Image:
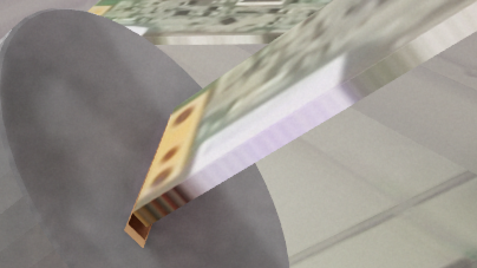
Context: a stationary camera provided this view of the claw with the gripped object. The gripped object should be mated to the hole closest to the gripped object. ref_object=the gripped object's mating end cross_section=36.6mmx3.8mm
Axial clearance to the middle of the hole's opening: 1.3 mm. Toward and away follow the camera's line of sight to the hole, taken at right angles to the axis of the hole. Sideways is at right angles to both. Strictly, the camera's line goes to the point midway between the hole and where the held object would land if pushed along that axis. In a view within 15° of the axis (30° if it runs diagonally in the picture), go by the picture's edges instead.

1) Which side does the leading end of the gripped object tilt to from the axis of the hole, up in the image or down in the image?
Up
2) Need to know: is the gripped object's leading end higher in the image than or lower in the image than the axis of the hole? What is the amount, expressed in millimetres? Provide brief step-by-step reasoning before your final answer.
Leading end at [160, 164], hole at [158, 176]
Gap along the axis ≈ 1.3 mm
Pushed straight in, it lands at [155, 168]
Its miss has a component of 8.2 px up in the image
Scale that way ≈ 5.15 px/mm
Offset = 8.2 / 5.15 = 1.6 mm
Final answer: 1.6 mm higher
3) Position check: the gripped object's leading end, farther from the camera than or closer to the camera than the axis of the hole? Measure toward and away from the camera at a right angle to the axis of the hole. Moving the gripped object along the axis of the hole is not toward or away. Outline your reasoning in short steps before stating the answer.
Leading end at [160, 164], hole at [158, 176]
Gap along the axis ≈ 1.3 mm
Pushed straight in, it lands at [155, 168]
Its miss has a component of 2.5 px farther from the camera
Scale that way ≈ 2.65 px/mm
Offset = 2.5 / 2.65 = 0.9 mm
Final answer: Farther
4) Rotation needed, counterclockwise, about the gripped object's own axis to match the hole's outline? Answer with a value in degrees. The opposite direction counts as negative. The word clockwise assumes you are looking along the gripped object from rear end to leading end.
-1
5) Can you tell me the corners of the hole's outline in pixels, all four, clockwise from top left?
[169, 119], [184, 134], [144, 240], [128, 224]
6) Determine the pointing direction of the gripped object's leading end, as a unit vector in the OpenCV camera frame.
[-0.69, 0.42, 0.59]
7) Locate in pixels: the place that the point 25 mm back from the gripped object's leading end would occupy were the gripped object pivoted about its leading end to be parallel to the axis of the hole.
[257, 94]
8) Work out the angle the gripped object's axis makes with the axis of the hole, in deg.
3
